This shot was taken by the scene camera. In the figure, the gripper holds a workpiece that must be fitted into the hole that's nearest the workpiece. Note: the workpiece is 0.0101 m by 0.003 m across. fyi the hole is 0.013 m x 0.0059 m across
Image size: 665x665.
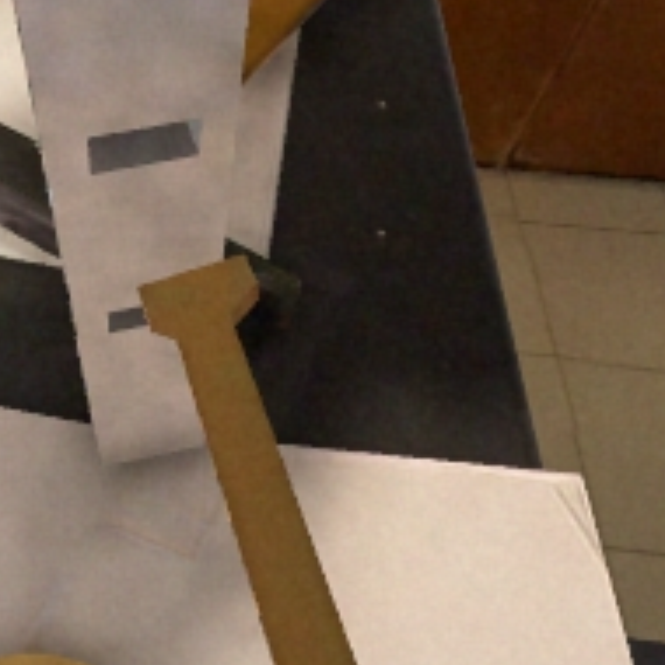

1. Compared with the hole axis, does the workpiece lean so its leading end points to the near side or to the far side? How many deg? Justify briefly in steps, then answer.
Leading end at [192, 278]
20 mm back along its center line: [266, 497]
If it were straight, that would be at [262, 498]
The difference has a component of 0.4 px to the far side
At about 4.06 px/mm, that's 0.4 / 4.06 = 0.1 mm
Its rear end leans asin(0.1 / 20) = 0° that way
So: 0 degrees
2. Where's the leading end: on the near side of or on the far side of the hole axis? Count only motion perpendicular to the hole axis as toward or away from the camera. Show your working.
Leading end at [192, 278], hole at [145, 146]
Gap along the axis ≈ 21.3 mm
Pushed straight in, it lands at [140, 118]
Its miss has a component of 28.6 px to the near side
Scale that way ≈ 6.48 px/mm
Offset = 28.6 / 6.48 = 4.4 mm
So: near side
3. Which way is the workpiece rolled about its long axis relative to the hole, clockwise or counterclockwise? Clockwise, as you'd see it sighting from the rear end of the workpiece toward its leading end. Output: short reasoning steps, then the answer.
Across its leading end, its midline runs from [138, 294] to [245, 262]
Matched to the hole, that would run from [137, 289] to [245, 267]
So it's rolled about 9° counterclockwise
So: counterclockwise
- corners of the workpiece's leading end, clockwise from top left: [135, 285], [244, 253], [246, 271], [141, 302]
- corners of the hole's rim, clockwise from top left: [85, 138], [202, 117], [200, 155], [90, 175]
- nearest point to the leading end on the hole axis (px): [194, 304]
